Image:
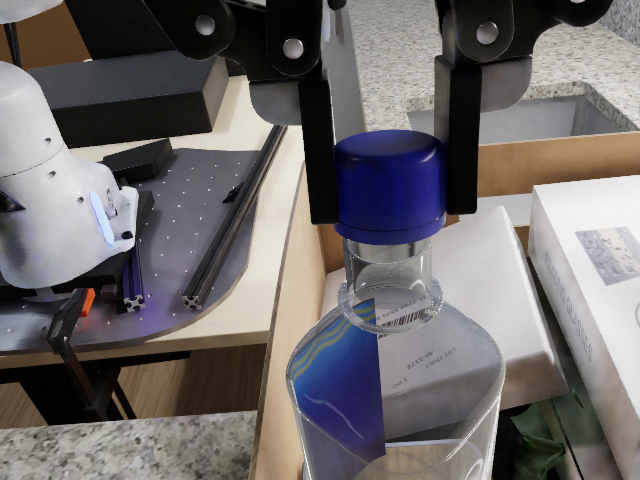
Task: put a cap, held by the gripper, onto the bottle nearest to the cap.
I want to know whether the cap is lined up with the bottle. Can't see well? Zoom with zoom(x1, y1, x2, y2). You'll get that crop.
zoom(280, 90, 500, 310)
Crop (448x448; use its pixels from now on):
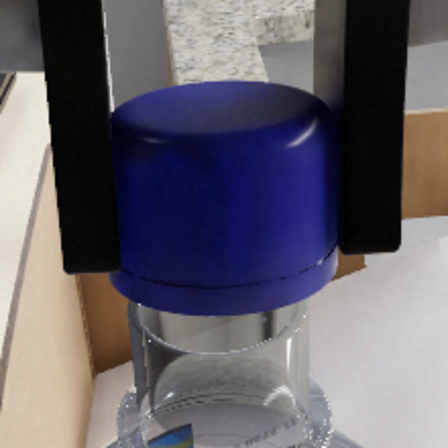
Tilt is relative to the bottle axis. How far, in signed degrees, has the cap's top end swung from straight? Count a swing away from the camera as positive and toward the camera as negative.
+9°
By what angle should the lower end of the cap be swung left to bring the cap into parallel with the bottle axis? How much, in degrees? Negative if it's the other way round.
-1
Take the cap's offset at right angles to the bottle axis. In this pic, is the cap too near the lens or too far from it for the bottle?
Too near
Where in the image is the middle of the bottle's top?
(217, 304)
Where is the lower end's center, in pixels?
(220, 266)
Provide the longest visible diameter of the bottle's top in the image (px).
181 px
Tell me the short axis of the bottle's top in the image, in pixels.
105 px
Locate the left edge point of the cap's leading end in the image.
(108, 271)
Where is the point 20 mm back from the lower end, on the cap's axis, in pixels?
(215, 122)
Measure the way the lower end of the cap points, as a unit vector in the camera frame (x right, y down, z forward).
[0.09, 0.90, 0.44]
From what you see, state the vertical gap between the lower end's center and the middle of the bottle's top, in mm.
7.3 mm
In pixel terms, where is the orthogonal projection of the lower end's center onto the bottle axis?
(214, 260)
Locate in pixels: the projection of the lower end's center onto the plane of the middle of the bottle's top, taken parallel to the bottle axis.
(222, 310)
